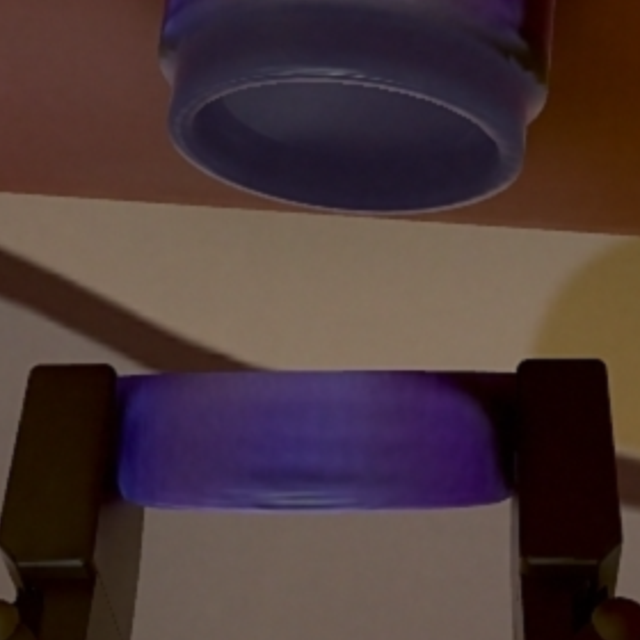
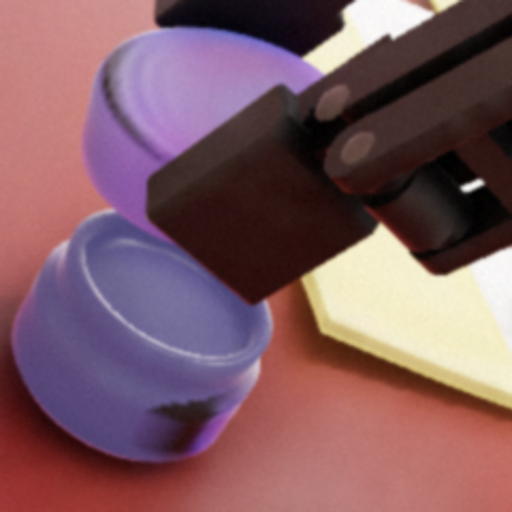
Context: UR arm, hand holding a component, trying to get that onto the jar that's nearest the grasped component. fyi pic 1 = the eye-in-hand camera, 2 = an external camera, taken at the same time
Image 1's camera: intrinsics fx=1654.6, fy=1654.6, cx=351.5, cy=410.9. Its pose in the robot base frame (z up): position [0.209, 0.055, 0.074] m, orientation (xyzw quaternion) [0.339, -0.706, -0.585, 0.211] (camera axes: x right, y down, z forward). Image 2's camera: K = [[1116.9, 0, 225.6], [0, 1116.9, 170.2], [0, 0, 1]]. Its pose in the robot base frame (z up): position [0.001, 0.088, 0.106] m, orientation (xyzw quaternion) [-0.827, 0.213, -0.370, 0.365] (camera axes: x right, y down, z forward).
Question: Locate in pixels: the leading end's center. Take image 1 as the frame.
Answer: (320, 375)
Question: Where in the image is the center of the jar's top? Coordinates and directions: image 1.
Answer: (344, 151)
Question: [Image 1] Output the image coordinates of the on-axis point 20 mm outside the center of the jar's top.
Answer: (321, 372)
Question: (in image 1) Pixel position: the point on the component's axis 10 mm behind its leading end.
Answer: (321, 491)
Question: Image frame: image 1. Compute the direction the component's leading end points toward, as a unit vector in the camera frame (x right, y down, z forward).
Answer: [-0.01, -1.00, 0.00]
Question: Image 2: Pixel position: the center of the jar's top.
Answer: (174, 282)
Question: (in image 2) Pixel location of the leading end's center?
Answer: (213, 165)
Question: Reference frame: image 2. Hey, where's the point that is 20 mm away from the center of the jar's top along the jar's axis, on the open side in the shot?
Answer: (241, 173)
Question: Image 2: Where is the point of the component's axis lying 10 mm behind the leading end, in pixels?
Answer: (232, 103)
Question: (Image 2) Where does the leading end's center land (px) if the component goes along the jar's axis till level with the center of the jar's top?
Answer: (150, 272)
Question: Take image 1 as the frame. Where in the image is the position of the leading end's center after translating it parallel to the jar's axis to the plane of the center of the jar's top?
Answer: (342, 166)
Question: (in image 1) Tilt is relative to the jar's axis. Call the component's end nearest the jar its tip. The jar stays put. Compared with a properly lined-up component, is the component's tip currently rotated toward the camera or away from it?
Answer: The tip is rotated 13° toward the camera.
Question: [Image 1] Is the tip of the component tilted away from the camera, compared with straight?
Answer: No
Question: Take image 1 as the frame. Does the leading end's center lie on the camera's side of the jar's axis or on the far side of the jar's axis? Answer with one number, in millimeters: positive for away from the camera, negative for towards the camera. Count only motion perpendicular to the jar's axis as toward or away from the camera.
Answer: 3.7
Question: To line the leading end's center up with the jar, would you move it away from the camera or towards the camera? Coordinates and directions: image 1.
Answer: Towards
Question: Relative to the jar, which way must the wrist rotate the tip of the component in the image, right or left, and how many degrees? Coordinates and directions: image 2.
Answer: Left, 11 degrees
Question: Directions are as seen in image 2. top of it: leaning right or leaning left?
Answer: left
